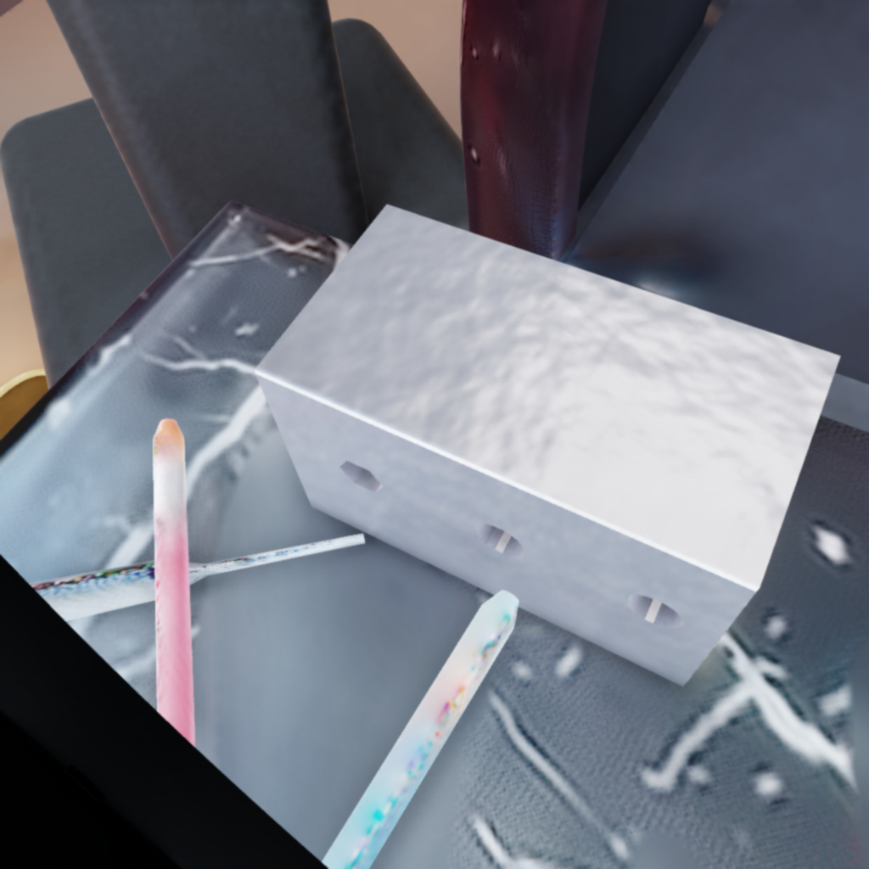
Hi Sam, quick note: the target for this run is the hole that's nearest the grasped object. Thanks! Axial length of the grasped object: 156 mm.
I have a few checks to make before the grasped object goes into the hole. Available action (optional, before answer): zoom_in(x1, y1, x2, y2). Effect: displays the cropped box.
zoom_in(360, 480, 620, 740)
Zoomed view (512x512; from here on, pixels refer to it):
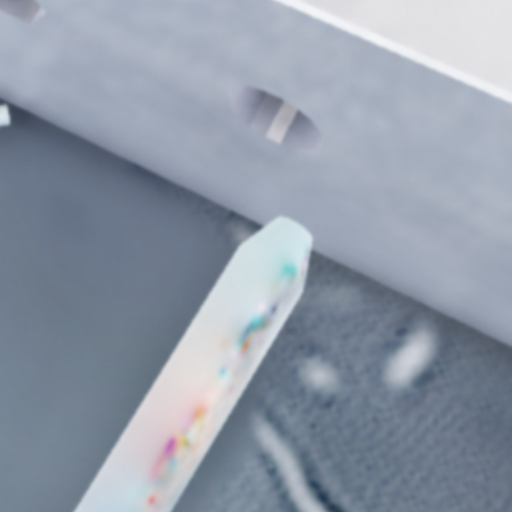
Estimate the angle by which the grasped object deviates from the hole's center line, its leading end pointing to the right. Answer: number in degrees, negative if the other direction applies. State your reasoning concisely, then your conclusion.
Leading end at (294, 229)
20 mm back along its center line: (185, 407)
If it were straight, that would be at (198, 417)
The difference has a component of 15.8 px to the left
At about 11.24 px/mm, that's 15.8 / 11.24 = 1.4 mm
Its back end leans asin(1.4 / 20) = 4° that way, so its leading end points to the right
Answer: 4
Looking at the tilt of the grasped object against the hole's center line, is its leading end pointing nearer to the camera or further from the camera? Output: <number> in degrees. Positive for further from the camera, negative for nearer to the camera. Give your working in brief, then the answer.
Leading end at (294, 229)
20 mm back along its center line: (185, 407)
If it were straight, that would be at (198, 417)
The difference has a component of 1.6 px nearer to the camera
At about 2.33 px/mm, that's 1.6 / 2.33 = 0.7 mm
Its back end leans asin(0.7 / 20) = 2° that way, so its leading end points further from the camera
Answer: 2
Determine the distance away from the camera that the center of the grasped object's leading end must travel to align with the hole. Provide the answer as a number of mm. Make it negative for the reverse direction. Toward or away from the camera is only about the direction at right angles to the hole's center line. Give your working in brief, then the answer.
Leading end at (294, 229), hole at (272, 117)
Gap along the axis ≈ 9.8 mm
Pushed straight in, it lands at (336, 145)
Its miss has a component of 6.3 px nearer to the camera
Scale that way ≈ 3.81 px/mm
Offset = 6.3 / 3.81 = 1.7 mm
Answer: 1.7
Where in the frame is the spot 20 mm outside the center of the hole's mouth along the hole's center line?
(179, 290)
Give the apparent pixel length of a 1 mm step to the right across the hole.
10.0
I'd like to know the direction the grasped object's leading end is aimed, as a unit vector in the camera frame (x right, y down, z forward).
[0.53, -0.71, 0.46]
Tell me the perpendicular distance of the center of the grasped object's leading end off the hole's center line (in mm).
7.1 mm
